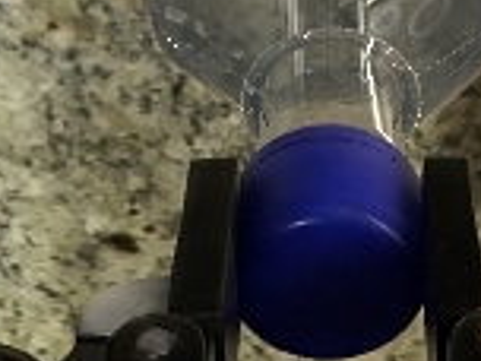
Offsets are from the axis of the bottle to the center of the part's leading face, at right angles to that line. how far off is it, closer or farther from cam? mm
closer, 1.9 mm
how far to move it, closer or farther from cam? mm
farther, 1.9 mm
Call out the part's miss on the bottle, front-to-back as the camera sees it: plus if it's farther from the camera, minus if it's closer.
-1.9 mm
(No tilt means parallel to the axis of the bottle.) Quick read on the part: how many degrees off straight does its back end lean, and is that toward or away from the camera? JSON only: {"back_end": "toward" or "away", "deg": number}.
{"back_end": "toward", "deg": 5}
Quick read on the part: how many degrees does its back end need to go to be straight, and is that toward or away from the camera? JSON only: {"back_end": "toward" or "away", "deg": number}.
{"back_end": "away", "deg": 5}
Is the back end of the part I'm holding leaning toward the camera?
Yes.
